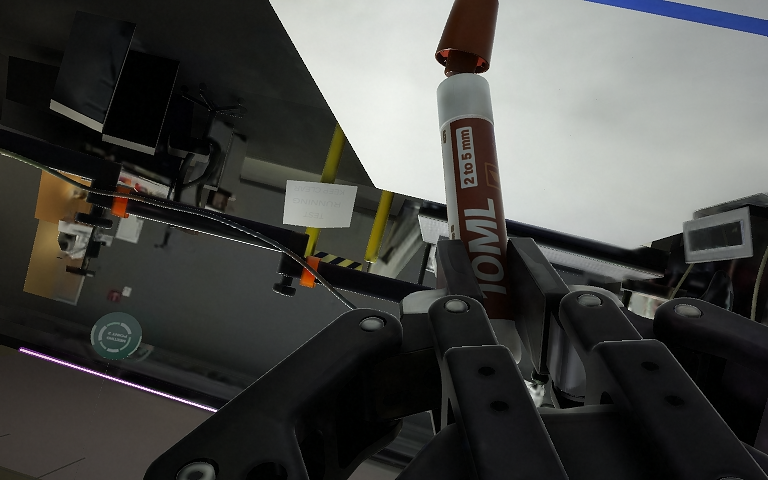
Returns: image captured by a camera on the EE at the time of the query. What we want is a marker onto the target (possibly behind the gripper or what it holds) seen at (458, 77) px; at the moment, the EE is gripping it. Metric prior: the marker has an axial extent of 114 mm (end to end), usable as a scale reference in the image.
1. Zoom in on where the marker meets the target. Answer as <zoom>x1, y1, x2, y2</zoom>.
<zoom>370, 40, 520, 190</zoom>
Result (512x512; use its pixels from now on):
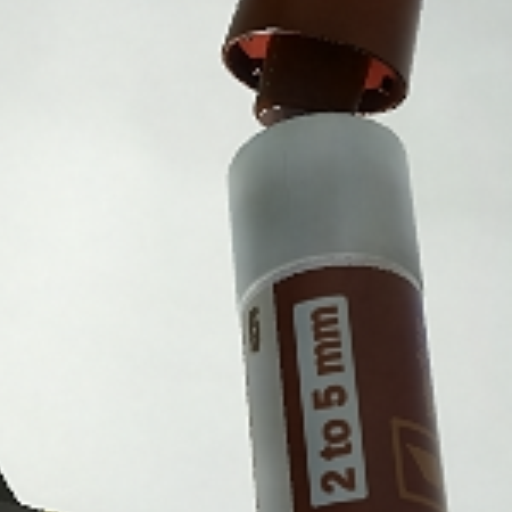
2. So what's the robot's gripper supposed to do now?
Tilt the marker's back end 17° to the left and 17° away from the viewer, pivoting on its leading end. Shift the marker 0.0025 m to the left and 0.0005 m away from the viewer. Then push it straight on.
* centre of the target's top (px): (300, 126)
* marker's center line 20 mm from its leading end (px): (334, 343)
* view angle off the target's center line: 69°
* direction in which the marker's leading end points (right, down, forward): [-0.04, -0.93, 0.37]
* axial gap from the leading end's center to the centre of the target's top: 0.0039 m
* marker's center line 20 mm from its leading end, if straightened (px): (267, 361)
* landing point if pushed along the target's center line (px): (325, 130)
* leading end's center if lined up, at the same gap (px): (290, 164)
